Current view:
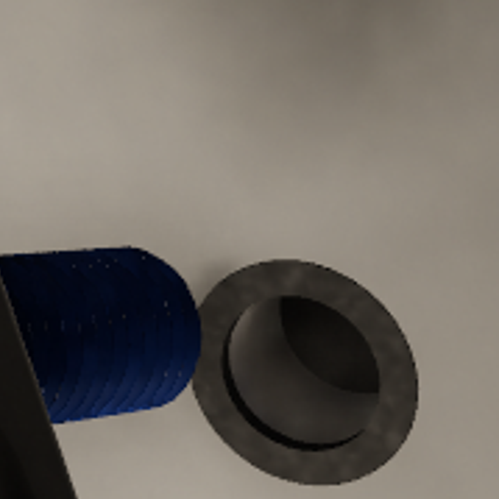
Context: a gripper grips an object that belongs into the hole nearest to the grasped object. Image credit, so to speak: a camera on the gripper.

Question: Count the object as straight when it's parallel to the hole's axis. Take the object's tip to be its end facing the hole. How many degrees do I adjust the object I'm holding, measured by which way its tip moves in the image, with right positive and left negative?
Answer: -11°

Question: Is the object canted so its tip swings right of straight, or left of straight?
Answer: Right

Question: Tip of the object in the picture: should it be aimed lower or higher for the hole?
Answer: higher

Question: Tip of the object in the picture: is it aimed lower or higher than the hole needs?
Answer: lower

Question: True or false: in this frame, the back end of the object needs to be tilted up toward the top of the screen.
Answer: False

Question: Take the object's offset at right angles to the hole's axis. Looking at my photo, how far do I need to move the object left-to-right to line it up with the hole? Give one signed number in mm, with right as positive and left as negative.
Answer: +4.5 mm

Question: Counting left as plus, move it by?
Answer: -4.5 mm

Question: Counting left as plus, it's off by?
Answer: 4.5 mm

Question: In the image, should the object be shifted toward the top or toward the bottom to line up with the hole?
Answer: Toward the bottom

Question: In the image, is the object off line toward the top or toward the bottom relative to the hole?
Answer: Toward the top
